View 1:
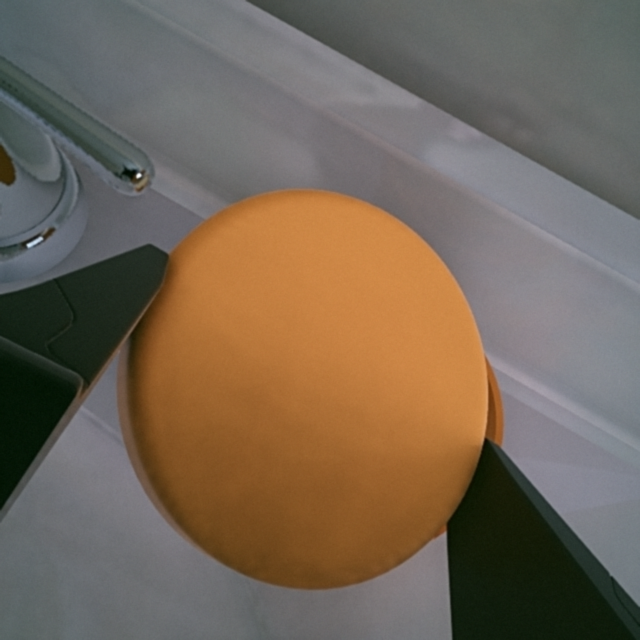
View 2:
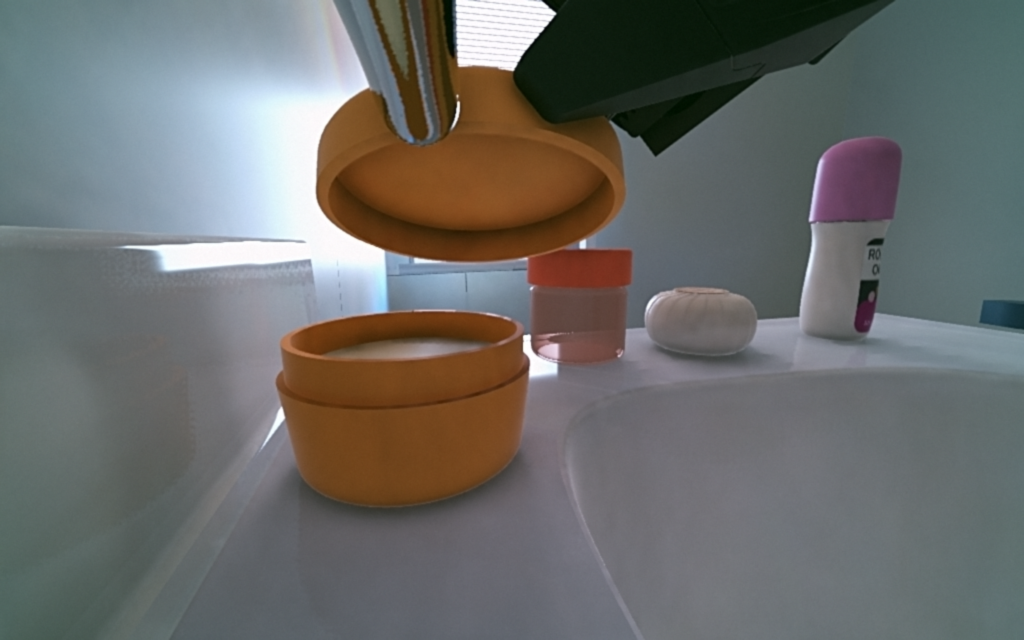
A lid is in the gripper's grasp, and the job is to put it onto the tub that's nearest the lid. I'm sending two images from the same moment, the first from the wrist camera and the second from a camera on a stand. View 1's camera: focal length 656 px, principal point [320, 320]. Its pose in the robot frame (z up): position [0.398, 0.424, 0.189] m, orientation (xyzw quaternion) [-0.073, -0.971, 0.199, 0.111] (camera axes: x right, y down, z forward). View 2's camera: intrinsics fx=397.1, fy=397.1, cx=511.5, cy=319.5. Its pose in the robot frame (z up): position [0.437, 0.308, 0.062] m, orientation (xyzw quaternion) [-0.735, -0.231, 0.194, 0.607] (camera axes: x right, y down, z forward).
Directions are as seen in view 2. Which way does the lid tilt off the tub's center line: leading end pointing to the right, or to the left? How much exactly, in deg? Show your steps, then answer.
Leading end at [476, 218]
10 mm back along its center line: [475, 182]
If it were straight, that would be at [475, 177]
The difference has a component of 0.8 px to the right
At about 3.97 px/mm, that's 0.8 / 3.97 = 0.2 mm
Its rear end leans asin(0.2 / 10) = 1° that way, so its leading end points to the left
Answer: Left, 1°
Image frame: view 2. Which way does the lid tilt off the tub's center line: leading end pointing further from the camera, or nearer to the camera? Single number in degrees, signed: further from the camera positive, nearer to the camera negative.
-21
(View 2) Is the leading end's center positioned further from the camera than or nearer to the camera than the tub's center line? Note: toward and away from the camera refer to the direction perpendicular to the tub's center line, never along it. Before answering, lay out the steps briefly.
View 2: leading end at [476, 218], tub at [410, 328]
View 1: leading end at [307, 383], tub at [377, 400]
Let g be the gap along the axis, d the offset away from view 2's camera, and s the offset to the right in view 2
s ≈ 18.7 mm
In view 2 it looks 26.8 mm out along the axis: 0.98 g + 0.2 d - 0.02 s = 26.8
In view 1 it looks -12.3 mm across the axis (right is positive): 0.99 d + 0.14 s = -12.3
Solving: g = 30.8 mm, d = -15.1 mm
Answer: Nearer
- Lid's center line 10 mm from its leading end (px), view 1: [330, 379]
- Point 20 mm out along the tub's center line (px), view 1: [400, 374]
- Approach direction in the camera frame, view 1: [-0.19, 0.40, 0.90]
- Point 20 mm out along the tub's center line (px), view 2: [406, 260]
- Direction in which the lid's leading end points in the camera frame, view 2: [0.05, 0.98, -0.17]
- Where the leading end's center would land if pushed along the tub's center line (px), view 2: [478, 337]
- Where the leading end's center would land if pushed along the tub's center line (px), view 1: [285, 424]
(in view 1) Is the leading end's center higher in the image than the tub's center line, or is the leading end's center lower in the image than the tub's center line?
Lower
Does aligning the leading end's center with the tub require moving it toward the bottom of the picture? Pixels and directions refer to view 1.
No
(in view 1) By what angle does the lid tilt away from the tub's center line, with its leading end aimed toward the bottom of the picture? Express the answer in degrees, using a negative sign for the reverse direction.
-12
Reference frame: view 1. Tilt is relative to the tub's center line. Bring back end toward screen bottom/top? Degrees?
Toward screen top, 12°
